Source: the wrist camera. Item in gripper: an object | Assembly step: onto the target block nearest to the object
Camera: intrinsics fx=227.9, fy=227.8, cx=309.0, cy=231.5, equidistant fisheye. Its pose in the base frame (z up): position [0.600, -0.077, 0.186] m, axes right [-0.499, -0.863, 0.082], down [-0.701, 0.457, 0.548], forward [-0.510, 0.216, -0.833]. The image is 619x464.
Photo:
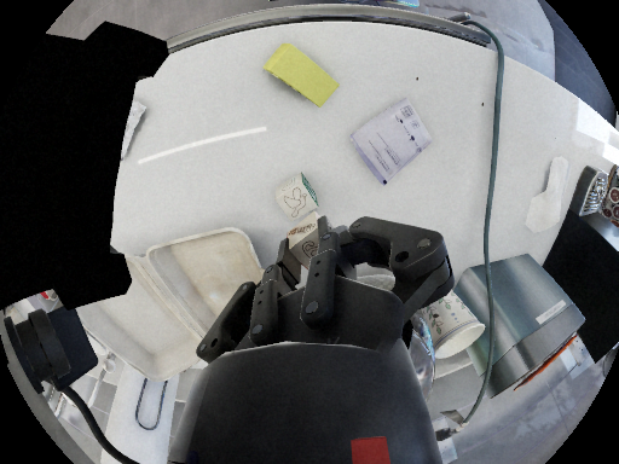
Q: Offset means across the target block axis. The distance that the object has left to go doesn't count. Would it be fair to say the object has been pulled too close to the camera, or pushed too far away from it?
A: pushed

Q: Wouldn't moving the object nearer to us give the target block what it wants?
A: Yes

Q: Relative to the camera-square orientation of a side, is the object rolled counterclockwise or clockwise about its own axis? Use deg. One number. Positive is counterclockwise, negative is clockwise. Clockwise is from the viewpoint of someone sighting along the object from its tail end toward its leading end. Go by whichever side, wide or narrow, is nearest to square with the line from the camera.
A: +34.0

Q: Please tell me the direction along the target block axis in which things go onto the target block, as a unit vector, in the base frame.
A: [0.00, 0.00, -1.00]

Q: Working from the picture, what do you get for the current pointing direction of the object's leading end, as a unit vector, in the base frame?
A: [-0.05, 0.00, -1.00]

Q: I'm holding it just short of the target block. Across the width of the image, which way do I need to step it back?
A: To the left.

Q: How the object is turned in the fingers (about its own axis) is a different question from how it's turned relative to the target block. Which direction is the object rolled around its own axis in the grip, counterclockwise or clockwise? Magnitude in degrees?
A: 8.3° counterclockwise

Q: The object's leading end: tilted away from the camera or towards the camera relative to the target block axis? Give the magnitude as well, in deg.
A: 3.0° away

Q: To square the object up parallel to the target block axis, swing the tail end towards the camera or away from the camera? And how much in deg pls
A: 3.0° away

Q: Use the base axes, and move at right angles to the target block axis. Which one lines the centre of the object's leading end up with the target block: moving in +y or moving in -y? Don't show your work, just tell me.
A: +y

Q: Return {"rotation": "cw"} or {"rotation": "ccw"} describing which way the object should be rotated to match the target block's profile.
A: {"rotation": "cw"}

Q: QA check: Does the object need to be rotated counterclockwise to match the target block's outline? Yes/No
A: No
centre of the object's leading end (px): (311, 232)
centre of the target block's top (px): (296, 202)
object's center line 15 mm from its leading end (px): (312, 241)
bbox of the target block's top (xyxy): [273, 181, 319, 222]
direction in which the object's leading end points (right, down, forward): [-0.06, -0.51, 0.86]

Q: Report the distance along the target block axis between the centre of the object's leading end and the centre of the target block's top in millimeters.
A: Can't tell exactly at this size: about 22 to 44 mm. A closer look would settle it.
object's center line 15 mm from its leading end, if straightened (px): (313, 242)
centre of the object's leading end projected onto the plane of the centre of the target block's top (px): (308, 216)
